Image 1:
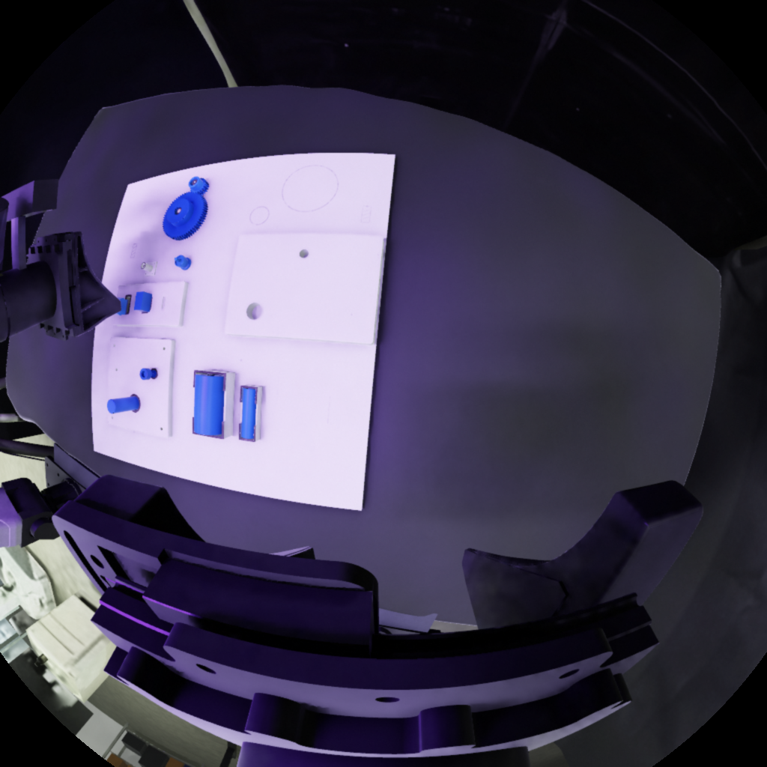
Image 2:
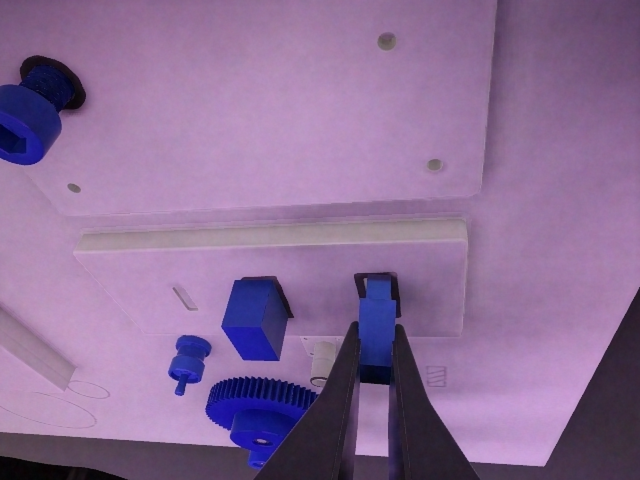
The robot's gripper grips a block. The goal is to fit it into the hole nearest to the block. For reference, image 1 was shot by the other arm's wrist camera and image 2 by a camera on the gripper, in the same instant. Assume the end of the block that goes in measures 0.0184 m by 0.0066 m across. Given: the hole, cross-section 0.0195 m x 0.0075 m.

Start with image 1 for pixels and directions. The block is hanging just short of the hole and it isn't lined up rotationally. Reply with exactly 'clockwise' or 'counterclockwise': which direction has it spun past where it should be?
clockwise
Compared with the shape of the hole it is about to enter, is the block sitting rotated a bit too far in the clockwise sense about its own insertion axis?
Yes
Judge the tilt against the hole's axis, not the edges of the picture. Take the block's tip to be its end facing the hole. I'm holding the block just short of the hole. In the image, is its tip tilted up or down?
Up
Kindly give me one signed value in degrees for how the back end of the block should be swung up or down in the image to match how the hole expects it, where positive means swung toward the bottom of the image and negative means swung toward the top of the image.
-4°
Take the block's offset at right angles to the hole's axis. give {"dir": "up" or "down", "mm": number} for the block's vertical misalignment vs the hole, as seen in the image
{"dir": "down", "mm": 3.5}
